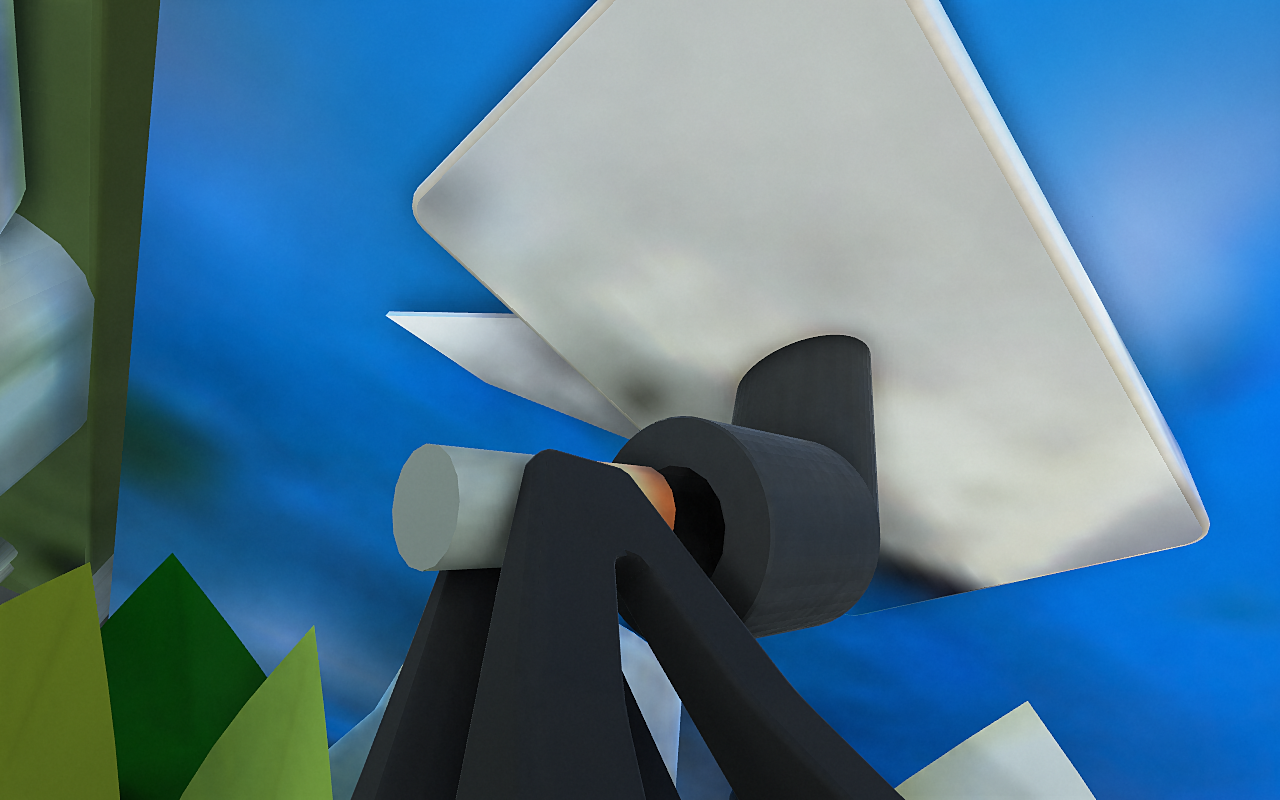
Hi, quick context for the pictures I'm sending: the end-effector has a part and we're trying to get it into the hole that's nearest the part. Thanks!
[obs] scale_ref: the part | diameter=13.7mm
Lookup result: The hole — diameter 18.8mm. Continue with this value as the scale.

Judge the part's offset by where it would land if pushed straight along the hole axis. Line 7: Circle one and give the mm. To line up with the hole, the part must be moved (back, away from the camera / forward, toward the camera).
Forward, toward the camera, 3.5 mm

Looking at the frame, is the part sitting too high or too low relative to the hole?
Too high

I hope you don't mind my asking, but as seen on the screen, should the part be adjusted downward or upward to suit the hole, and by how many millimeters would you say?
Downward, 2.4 mm
